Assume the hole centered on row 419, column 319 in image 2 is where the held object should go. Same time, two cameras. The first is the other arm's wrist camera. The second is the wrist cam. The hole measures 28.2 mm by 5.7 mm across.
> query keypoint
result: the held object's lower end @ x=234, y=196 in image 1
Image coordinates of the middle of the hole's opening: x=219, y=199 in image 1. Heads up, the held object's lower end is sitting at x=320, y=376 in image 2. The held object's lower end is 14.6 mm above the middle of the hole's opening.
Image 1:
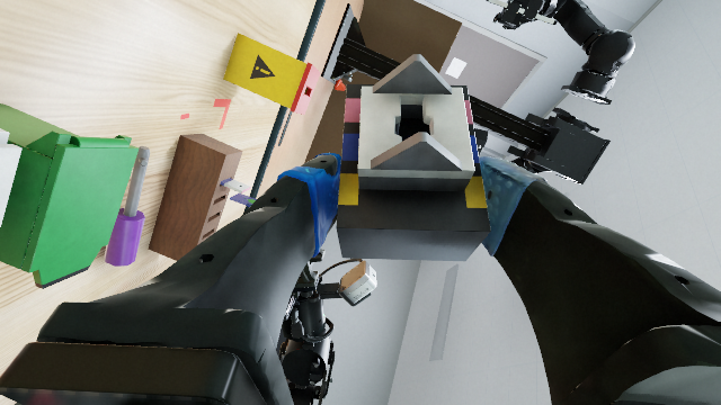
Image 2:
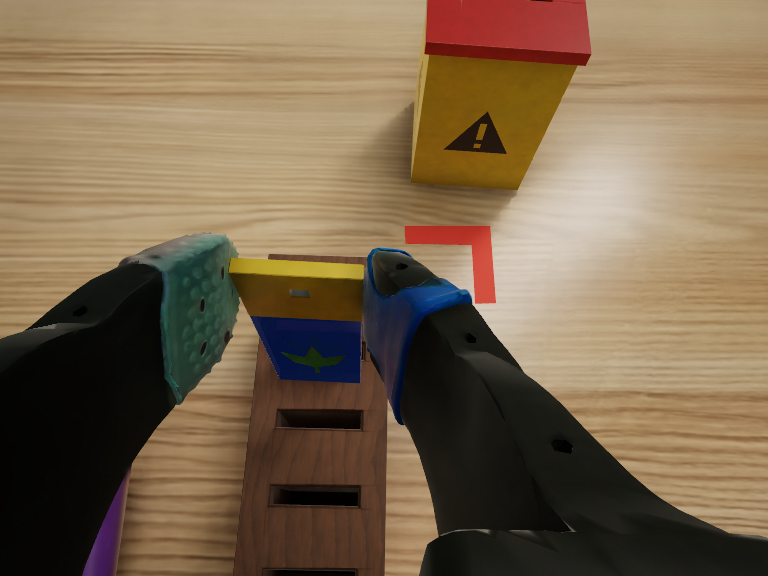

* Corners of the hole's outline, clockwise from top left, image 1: x=214, y=200, x=226, y=194, x=224, y=199, x=213, y=205
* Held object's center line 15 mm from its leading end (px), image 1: x=246, y=200
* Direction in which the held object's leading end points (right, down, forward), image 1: [-0.94, -0.35, -0.04]
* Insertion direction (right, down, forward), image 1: [-0.92, -0.40, -0.04]
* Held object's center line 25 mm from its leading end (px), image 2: x=314, y=351
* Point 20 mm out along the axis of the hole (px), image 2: x=314, y=409
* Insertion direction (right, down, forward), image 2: [-0.04, 0.38, 0.93]
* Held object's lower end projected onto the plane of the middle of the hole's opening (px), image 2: x=323, y=386
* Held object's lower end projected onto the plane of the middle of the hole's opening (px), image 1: x=222, y=191
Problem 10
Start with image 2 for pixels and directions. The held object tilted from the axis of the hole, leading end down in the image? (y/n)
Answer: Yes
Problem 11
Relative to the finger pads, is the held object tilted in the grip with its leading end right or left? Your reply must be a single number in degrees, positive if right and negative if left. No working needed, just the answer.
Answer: +2
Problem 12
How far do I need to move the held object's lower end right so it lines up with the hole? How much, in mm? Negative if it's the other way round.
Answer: -1
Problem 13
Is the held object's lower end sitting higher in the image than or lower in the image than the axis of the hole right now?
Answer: Higher
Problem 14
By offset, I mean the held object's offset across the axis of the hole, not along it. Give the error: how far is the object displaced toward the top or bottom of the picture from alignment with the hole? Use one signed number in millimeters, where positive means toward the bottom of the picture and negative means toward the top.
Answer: -11 mm
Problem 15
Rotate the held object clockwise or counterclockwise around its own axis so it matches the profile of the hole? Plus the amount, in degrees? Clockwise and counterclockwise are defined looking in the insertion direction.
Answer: Counterclockwise, 1°
